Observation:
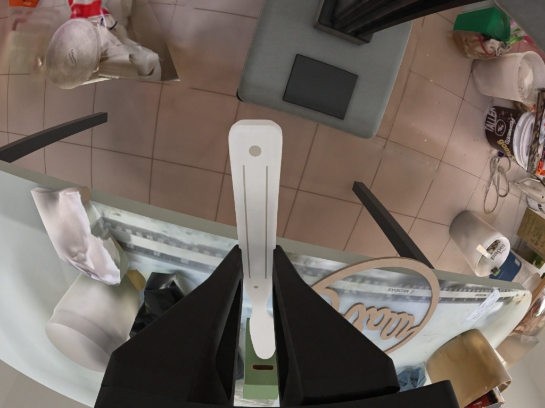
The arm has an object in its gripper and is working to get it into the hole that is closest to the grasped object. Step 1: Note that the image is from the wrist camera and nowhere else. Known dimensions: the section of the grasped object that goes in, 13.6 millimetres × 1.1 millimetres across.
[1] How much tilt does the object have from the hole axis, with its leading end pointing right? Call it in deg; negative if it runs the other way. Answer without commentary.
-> 4
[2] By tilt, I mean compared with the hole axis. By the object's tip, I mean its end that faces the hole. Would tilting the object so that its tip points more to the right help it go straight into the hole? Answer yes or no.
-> no
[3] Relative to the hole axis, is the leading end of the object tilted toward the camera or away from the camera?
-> away
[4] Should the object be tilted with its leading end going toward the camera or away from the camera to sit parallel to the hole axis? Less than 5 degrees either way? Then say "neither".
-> toward
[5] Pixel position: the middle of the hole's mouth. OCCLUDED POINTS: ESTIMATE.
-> (263, 367)
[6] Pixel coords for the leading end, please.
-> (264, 358)
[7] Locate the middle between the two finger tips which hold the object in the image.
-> (257, 255)
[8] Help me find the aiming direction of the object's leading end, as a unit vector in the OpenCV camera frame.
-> [-0.02, 0.78, 0.62]
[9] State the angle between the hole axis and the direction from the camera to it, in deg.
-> 30 degrees
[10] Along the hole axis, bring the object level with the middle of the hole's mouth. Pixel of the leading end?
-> (263, 367)
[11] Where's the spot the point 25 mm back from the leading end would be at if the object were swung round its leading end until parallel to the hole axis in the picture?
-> (267, 341)
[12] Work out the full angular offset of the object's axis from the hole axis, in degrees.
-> 14 degrees
